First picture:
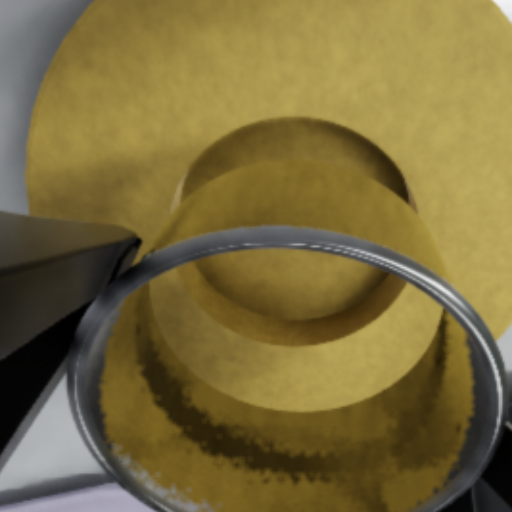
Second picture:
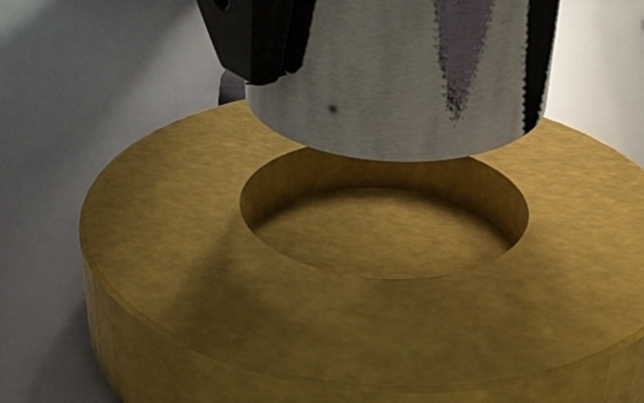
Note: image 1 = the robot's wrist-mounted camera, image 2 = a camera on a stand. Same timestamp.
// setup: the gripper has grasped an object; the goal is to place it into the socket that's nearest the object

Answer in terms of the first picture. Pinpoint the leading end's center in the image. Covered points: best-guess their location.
(295, 307)
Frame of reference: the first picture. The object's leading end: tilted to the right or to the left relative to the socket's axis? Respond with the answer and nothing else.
right
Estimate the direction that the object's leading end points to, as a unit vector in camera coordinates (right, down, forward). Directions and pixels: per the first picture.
[0.05, -0.57, 0.82]
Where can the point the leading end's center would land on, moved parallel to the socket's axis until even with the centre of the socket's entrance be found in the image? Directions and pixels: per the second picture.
(388, 200)
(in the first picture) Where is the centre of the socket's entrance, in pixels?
(294, 247)
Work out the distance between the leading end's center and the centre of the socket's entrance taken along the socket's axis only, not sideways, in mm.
27.6
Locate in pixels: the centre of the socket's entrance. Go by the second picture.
(383, 200)
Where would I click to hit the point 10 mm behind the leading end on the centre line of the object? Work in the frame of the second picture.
(397, 47)
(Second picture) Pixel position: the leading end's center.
(394, 89)
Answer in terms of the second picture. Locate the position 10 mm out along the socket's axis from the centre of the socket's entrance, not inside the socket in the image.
(385, 162)
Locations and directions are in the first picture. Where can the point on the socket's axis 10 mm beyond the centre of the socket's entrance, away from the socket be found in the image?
(293, 265)
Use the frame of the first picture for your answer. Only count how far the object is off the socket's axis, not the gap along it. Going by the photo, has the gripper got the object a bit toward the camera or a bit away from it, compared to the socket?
A bit away from the camera, 1.0 mm.
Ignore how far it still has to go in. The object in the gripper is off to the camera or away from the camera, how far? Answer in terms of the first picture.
Away from the camera, 1.0 mm.
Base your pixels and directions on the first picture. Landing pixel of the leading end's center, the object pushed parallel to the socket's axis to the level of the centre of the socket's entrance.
(296, 251)
